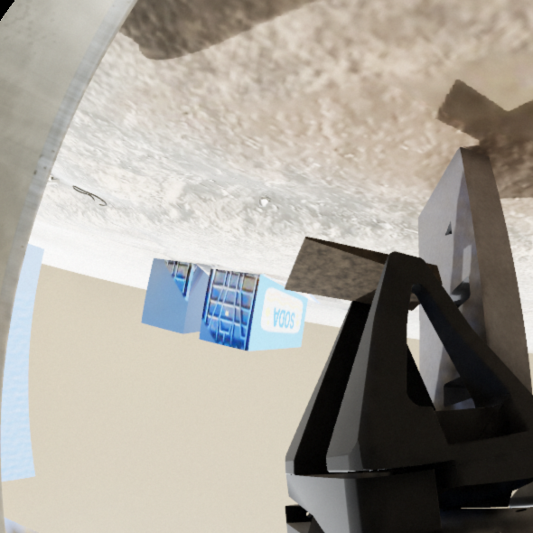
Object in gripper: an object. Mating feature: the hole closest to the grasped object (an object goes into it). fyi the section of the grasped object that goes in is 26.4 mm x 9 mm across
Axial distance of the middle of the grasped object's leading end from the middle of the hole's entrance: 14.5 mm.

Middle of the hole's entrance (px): x=454, y=300
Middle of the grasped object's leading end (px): x=425, y=289
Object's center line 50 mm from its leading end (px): x=310, y=268
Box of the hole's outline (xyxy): [441, 274, 470, 322]
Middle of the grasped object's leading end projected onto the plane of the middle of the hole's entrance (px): x=455, y=294
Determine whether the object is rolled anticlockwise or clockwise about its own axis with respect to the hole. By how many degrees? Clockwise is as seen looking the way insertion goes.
Anticlockwise, 4°
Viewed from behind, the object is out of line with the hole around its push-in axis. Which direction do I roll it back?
Clockwise
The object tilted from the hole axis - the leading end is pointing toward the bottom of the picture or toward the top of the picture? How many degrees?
0°
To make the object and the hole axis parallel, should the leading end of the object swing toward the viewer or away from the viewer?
Toward
